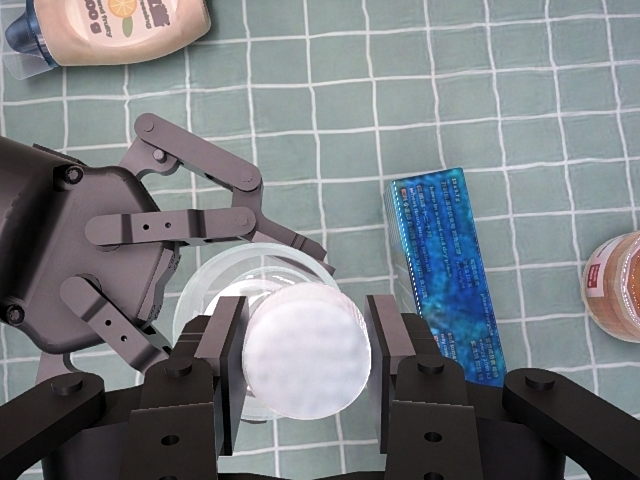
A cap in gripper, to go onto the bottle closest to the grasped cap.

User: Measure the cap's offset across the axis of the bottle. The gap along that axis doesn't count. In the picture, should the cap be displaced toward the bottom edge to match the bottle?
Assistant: No

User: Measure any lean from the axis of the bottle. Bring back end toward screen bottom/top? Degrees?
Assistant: Toward screen top, 20.3°

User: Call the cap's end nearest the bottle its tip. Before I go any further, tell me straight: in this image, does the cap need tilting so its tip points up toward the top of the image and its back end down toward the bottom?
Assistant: No
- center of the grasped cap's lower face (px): (306, 339)
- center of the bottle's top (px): (251, 335)
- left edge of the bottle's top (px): (200, 335)
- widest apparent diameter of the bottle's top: 102 px
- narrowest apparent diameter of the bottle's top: 100 px
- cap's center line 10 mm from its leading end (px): (306, 356)
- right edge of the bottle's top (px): (302, 335)
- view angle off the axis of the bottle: 4.7 degrees
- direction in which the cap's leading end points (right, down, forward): [-0.02, -0.24, 0.97]
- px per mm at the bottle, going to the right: 3.9

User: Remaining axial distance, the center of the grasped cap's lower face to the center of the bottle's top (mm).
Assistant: Hard to tell from nearly end-on: about 4 to 22 mm. A side view would help.
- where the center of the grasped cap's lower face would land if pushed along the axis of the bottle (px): (306, 338)
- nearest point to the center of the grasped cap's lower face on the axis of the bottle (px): (249, 336)
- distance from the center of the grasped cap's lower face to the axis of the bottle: 14.1 mm
